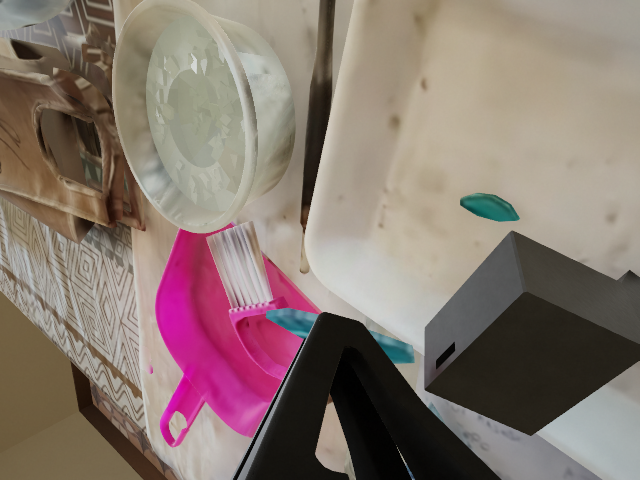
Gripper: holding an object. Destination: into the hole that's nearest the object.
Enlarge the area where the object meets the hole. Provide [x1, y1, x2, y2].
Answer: [380, 320, 480, 420]
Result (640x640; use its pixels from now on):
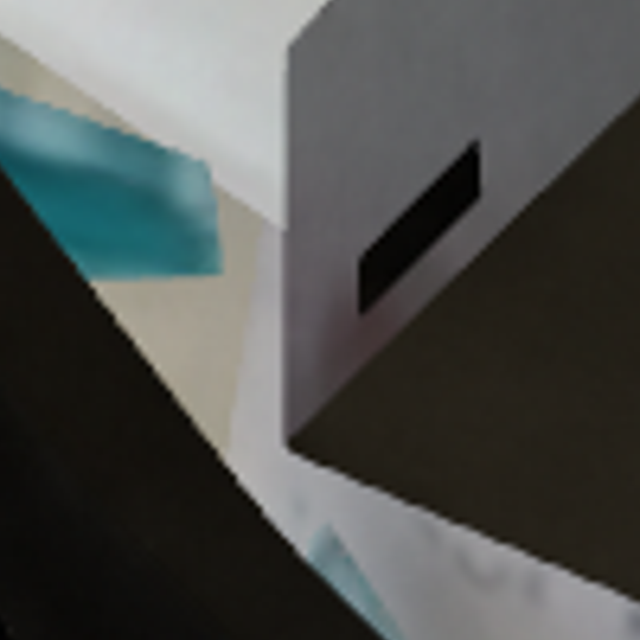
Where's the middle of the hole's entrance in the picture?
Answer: [417, 229]
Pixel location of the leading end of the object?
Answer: [225, 244]
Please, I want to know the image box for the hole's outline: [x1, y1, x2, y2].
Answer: [357, 136, 481, 320]
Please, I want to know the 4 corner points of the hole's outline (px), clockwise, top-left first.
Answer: [477, 136], [481, 197], [358, 320], [357, 258]
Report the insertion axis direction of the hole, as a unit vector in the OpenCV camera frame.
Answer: [0.90, 0.41, 0.11]
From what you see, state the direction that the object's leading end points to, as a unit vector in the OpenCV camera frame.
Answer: [0.92, 0.32, 0.24]
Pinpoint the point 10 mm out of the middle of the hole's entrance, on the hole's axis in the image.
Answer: [238, 149]
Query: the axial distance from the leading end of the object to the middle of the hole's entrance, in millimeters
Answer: 6.3 mm
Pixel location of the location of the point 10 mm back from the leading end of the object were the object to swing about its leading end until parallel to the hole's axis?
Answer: [50, 168]
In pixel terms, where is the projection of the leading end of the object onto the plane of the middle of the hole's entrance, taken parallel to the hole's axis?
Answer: [334, 292]
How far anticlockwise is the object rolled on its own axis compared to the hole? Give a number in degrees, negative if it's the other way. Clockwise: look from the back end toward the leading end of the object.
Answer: 4.8
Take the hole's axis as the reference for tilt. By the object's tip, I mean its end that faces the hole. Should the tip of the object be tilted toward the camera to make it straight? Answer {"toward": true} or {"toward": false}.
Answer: {"toward": true}
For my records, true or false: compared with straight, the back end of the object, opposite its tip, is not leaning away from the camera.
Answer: True
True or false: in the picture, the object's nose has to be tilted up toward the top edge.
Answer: False
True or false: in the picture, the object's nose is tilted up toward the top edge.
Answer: True
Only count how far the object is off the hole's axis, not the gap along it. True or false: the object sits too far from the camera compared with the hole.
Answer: True
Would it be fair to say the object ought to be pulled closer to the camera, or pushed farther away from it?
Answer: pulled
